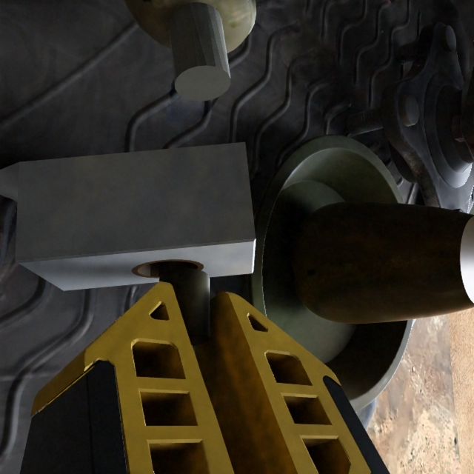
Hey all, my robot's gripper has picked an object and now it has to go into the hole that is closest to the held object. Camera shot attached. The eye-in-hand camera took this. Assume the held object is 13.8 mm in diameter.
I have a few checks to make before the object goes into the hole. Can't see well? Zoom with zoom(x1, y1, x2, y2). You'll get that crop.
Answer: zoom(100, 180, 260, 340)
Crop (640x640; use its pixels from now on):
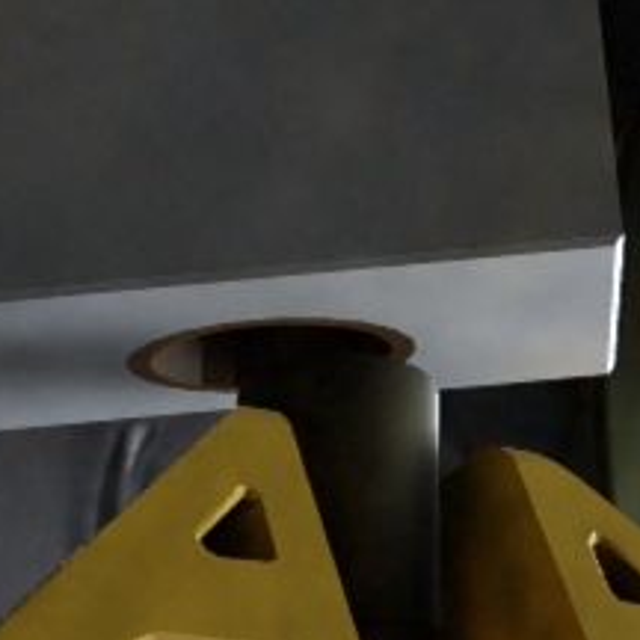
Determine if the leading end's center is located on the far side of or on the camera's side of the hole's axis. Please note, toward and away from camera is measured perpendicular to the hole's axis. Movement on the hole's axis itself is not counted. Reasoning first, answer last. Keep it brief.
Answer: Leading end at (337, 389), hole at (272, 357)
Gap along the axis ≈ 1.8 mm
Pushed straight in, it lands at (335, 364)
Its miss has a component of 10.6 px away from the camera
Scale that way ≈ 3.68 px/mm
Offset = 10.6 / 3.68 = 2.9 mm
Answer: far side
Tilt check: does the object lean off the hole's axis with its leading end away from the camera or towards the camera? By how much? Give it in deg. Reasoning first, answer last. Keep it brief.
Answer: Leading end at (337, 389)
10 mm back along its center line: (341, 528)
If it were straight, that would be at (346, 532)
The difference has a component of 3.5 px towards the camera
At about 2.58 px/mm, that's 3.5 / 2.58 = 1.4 mm
Its tail end leans asin(1.4 / 10) = 8° that way, so its leading end points away from the camera
Answer: 8° away
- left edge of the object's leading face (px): (235, 393)
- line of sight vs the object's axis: 68°
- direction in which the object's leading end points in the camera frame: [-0.07, -0.90, 0.44]
